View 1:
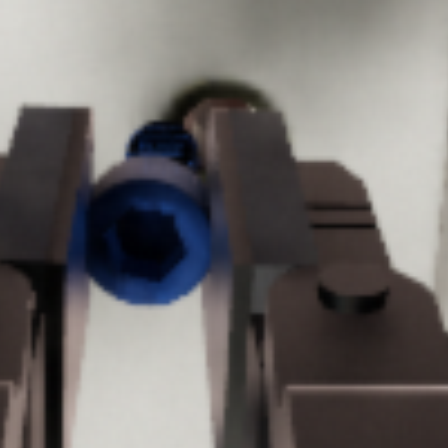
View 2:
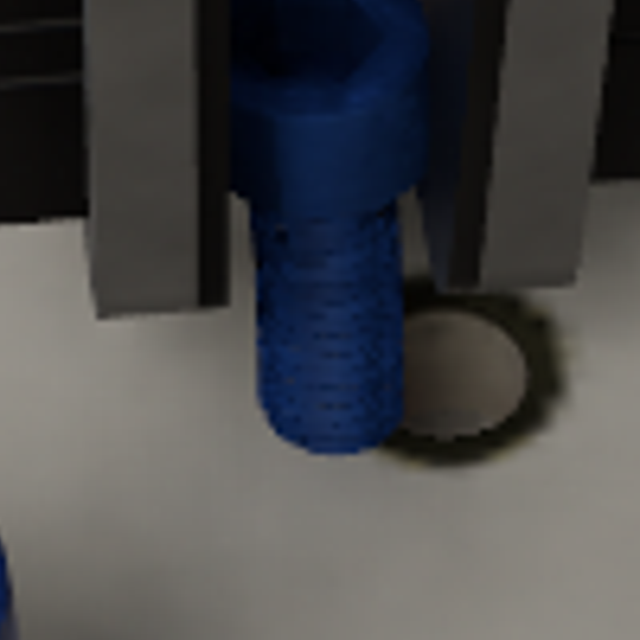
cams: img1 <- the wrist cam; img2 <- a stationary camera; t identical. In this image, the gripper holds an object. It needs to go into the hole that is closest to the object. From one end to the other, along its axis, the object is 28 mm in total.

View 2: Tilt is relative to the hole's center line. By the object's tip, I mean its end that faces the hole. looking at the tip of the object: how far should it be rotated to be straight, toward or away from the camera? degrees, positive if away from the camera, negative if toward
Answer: +7°
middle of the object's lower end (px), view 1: (163, 154)
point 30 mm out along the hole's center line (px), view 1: (204, 267)

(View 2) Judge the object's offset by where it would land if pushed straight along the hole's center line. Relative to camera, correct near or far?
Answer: Far
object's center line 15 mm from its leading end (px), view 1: (154, 198)

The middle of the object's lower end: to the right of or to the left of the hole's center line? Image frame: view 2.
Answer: left

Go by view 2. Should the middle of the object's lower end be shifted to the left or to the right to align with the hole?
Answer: right
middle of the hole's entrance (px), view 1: (223, 137)
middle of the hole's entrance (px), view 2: (444, 367)
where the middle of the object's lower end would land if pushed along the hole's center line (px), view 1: (163, 151)
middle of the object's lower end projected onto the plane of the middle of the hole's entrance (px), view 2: (332, 412)
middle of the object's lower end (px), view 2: (331, 404)
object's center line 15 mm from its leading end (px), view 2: (320, 209)
